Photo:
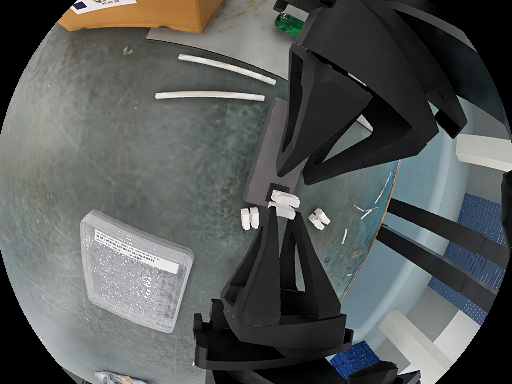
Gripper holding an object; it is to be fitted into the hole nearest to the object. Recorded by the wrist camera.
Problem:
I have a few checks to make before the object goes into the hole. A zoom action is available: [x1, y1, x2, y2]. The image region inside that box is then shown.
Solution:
[220, 160, 320, 260]
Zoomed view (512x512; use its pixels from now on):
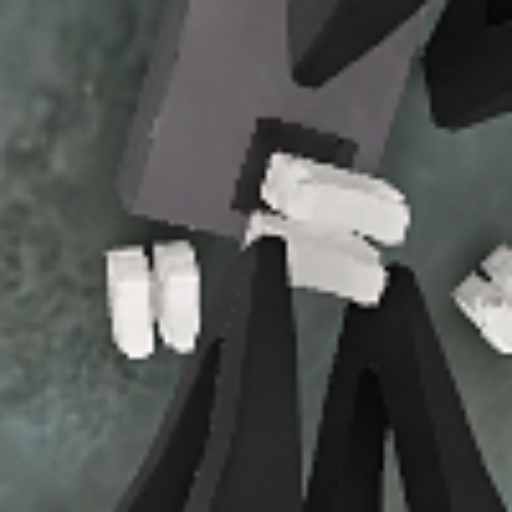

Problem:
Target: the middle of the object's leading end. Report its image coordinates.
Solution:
x=312, y=216

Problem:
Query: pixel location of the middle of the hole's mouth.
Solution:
x=295, y=175

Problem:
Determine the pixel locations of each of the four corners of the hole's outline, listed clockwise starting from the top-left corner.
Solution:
x=259, y=113, x=359, y=142, x=329, y=233, x=229, y=209

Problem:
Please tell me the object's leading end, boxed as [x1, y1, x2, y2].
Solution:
[238, 150, 383, 279]

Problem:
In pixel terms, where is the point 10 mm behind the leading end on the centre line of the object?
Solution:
x=333, y=237

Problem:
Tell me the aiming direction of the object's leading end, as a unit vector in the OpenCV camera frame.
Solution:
[-0.19, -0.25, 0.95]

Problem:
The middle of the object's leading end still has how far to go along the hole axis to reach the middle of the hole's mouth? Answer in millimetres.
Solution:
28.8 mm

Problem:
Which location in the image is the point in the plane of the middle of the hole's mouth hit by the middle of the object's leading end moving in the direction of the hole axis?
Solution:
x=260, y=172

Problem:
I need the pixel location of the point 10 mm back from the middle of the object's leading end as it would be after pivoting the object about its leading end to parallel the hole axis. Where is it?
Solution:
x=334, y=236

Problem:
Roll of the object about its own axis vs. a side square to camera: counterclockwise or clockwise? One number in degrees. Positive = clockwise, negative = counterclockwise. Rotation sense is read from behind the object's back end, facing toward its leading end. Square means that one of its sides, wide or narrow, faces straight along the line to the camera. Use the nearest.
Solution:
-27

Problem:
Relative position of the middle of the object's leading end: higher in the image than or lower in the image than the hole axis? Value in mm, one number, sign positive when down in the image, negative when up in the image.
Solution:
-0.9

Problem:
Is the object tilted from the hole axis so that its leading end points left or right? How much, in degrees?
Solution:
Right, 1°
